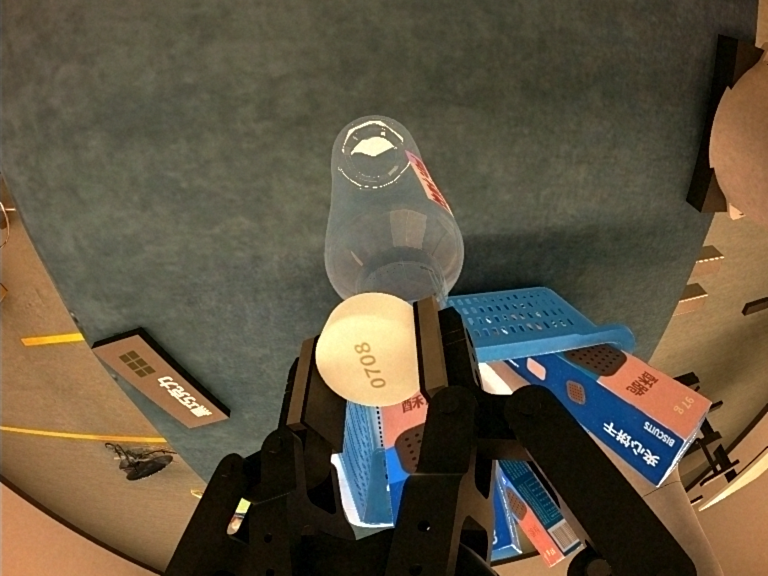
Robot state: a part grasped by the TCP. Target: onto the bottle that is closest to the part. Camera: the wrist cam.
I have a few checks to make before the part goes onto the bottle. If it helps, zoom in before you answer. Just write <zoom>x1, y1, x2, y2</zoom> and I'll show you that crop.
<zoom>220, 200, 480, 460</zoom>
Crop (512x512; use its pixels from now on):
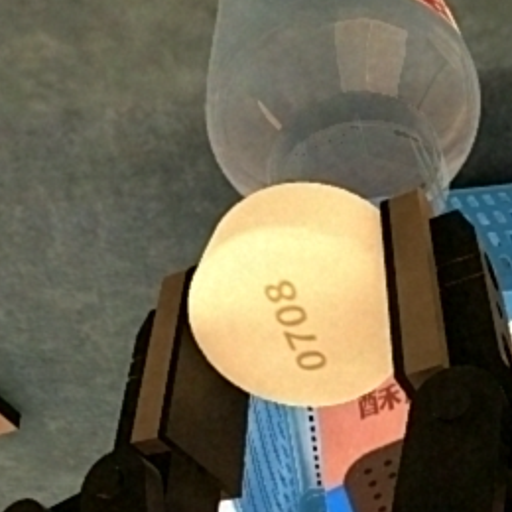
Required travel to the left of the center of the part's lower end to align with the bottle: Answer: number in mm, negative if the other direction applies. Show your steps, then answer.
Leading end at (310, 271), bottle at (365, 222)
Gap along the axis ≈ 7.4 mm
Pushed straight on, it lands at (306, 242)
Its miss has a component of 61.3 px to the left
Scale that way ≈ 5.54 px/mm
Offset = 61.3 / 5.54 = 11.1 mm
=> -11.1
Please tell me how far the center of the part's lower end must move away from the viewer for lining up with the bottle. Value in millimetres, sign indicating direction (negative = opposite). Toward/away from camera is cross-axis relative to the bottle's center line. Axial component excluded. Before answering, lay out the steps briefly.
Leading end at (310, 271), bottle at (365, 222)
Gap along the axis ≈ 7.4 mm
Pushed straight on, it lands at (306, 242)
Its miss has a component of 10.4 px away from the viewer
Scale that way ≈ 4.03 px/mm
Offset = 10.4 / 4.03 = 2.6 mm
=> -2.6
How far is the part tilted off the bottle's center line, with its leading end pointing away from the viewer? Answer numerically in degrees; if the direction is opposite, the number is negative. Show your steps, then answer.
Leading end at (310, 271)
10 mm back along its center line: (302, 304)
If it were straight, that would be at (314, 314)
The difference has a component of 9.7 px toward the viewer
At about 4.01 px/mm, that's 9.7 / 4.01 = 2.4 mm
Its rear end leans asin(2.4 / 10) = 14° that way, so its leading end points away from the viewer
=> 14
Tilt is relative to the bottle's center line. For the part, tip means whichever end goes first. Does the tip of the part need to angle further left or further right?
Further left
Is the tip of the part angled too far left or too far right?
Too far right
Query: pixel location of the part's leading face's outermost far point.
(319, 351)
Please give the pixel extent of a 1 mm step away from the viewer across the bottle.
4.1
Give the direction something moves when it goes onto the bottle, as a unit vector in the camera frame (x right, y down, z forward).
[-0.09, -0.62, 0.78]
